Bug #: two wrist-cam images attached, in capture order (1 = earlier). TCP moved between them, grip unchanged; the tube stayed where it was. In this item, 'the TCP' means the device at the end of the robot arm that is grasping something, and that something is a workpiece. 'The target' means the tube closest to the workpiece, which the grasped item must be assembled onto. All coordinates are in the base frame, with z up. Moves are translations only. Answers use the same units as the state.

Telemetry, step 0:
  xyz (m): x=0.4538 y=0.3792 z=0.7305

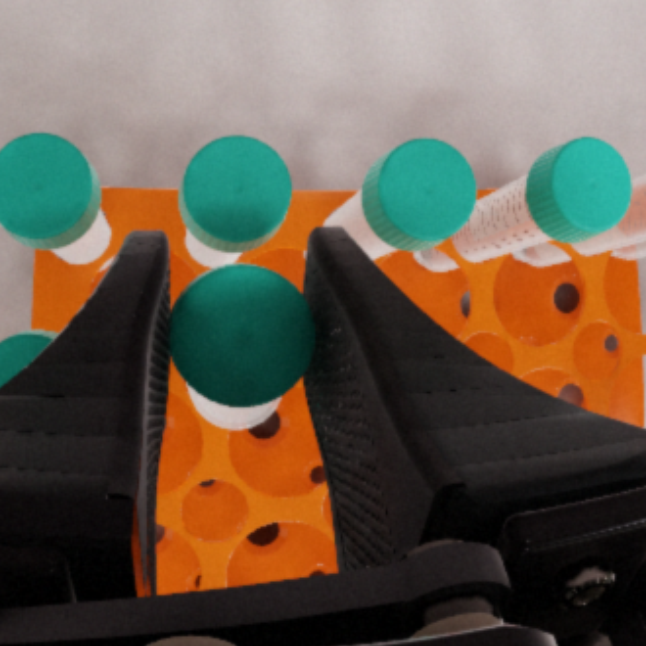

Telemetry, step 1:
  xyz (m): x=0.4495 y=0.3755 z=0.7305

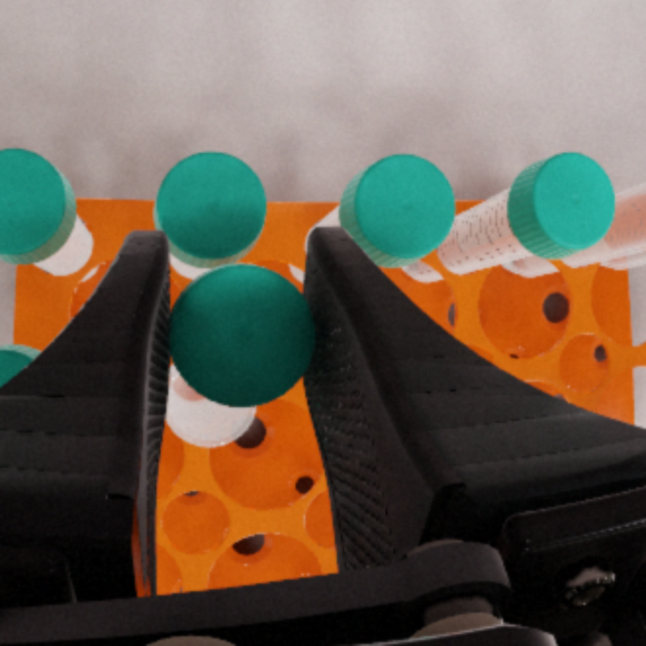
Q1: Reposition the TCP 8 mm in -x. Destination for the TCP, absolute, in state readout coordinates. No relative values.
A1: x=0.4415 y=0.3755 z=0.7305
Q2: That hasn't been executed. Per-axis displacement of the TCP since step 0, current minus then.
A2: x=-0.0043 y=-0.0037 z=0.0000
